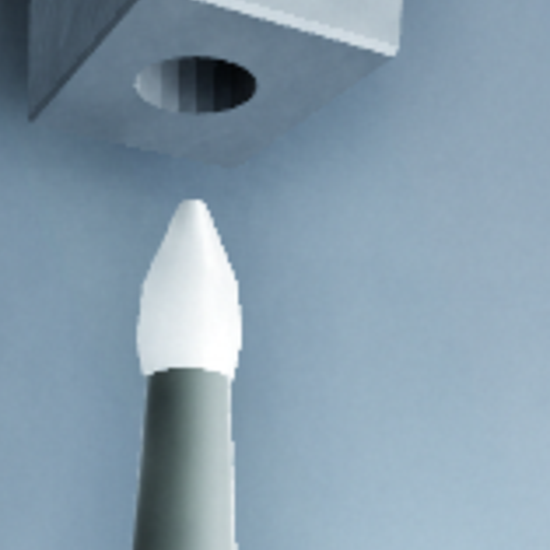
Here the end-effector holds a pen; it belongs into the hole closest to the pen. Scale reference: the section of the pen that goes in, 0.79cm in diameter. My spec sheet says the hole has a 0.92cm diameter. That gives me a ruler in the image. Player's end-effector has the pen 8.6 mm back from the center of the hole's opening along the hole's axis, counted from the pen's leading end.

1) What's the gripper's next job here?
Swing the pen's back end 4° farther from the camera, pivoting on its leading end. Then slide it straight in.
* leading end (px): (192, 205)
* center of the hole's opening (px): (195, 86)
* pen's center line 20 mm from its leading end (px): (185, 471)
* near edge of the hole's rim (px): (196, 56)
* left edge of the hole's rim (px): (134, 85)
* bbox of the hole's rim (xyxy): [135, 56, 256, 113]
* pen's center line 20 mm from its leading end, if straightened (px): (182, 474)
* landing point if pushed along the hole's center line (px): (196, 85)
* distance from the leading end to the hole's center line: 0.2 mm
